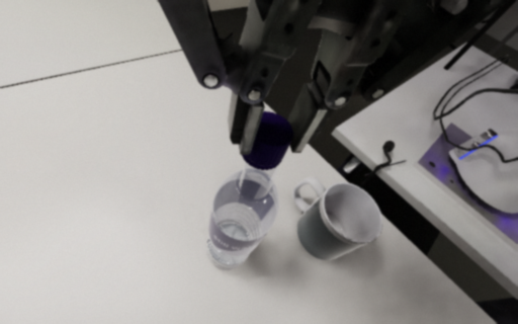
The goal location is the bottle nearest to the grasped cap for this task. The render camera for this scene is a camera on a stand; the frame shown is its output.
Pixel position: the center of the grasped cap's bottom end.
(261, 152)
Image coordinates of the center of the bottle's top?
(254, 183)
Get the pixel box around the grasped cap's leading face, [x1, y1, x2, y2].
[240, 136, 282, 170]
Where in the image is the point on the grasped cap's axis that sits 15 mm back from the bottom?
(267, 138)
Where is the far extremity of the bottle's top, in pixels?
(260, 169)
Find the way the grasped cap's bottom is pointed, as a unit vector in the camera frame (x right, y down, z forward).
[-0.23, 0.58, 0.79]
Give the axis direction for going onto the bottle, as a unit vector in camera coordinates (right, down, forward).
[-0.22, 0.56, 0.80]
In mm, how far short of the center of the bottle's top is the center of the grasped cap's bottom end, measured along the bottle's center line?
34.4 mm
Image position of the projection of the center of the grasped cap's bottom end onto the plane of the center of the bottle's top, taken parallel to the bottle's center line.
(251, 178)
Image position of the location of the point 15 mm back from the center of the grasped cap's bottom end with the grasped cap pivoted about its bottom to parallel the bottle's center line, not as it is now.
(266, 138)
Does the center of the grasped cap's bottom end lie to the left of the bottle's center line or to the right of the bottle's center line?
Left
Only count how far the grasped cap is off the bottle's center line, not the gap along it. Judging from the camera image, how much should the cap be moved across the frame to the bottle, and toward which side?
4.2 mm toward the right
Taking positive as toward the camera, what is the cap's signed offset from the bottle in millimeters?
-4.0 mm
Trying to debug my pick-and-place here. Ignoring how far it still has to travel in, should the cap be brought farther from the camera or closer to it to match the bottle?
Closer
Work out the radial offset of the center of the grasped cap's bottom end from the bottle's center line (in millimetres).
5.8 mm
